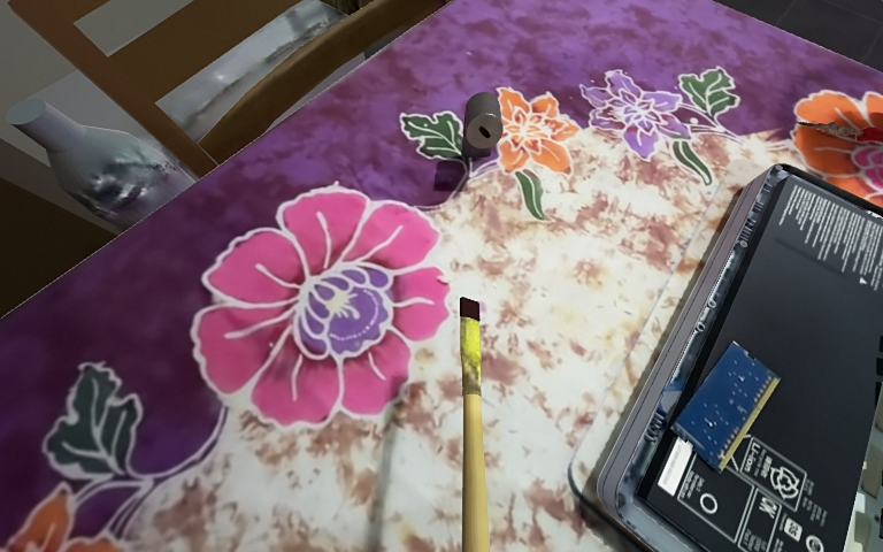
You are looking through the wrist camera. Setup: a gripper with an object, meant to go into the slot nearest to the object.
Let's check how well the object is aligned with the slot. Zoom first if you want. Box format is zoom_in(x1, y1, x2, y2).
zoom_in(210, 0, 660, 450)
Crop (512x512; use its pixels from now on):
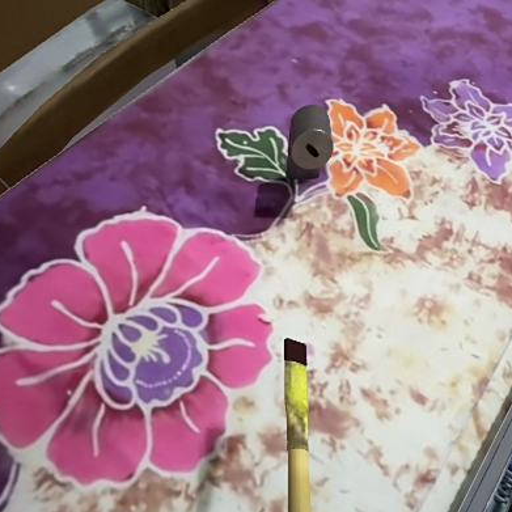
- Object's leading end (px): [295, 341]
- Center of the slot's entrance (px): [312, 150]
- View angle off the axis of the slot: 32°
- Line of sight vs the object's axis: 61°
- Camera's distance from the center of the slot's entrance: 24.2 cm
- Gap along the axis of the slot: 138.9 mm
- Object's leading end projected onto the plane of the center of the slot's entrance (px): [289, 141]
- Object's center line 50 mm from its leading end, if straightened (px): [299, 481]

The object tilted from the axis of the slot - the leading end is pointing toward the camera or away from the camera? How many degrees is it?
0°

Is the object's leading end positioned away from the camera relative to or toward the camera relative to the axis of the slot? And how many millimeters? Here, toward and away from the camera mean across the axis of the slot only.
Toward, 8.1 mm

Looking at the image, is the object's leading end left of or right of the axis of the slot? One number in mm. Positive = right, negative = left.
-13.8
